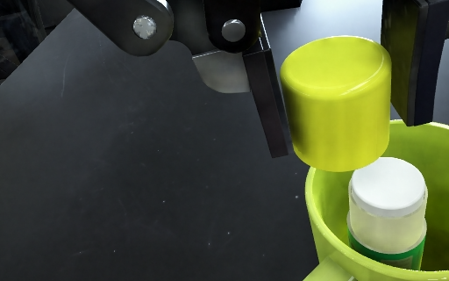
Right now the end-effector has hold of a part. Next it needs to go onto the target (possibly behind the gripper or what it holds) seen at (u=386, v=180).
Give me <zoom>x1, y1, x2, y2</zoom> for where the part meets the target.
<zoom>209, 30, 449, 270</zoom>
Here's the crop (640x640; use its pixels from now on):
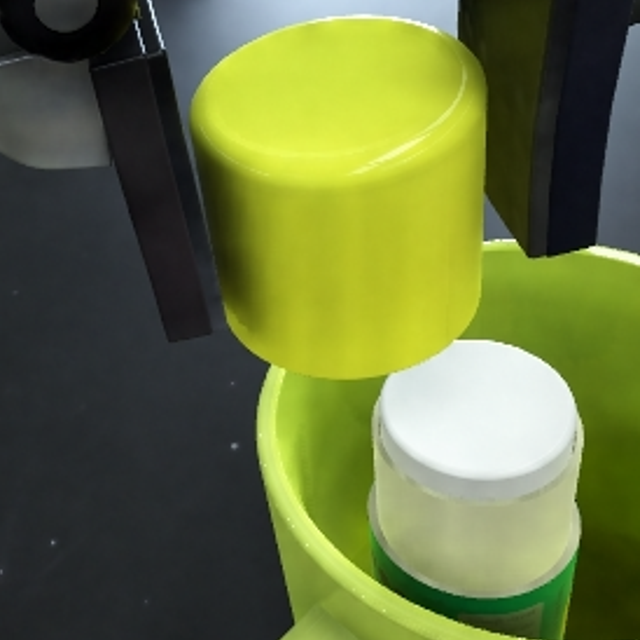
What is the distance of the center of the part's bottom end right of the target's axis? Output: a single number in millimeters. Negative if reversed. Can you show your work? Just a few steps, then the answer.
Leading end at (346, 286), target at (474, 402)
Gap along the axis ≈ 24.2 mm
Pushed straight on, it lands at (356, 412)
Its miss has a component of 118.2 px left
Scale that way ≈ 7.73 px/mm
Offset = 118.2 / 7.73 = 15.3 mm
So: -15.3
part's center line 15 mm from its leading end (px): (338, 192)
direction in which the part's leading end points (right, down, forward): [0.26, 0.71, 0.65]
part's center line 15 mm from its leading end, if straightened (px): (338, 191)
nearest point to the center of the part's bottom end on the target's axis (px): (479, 270)
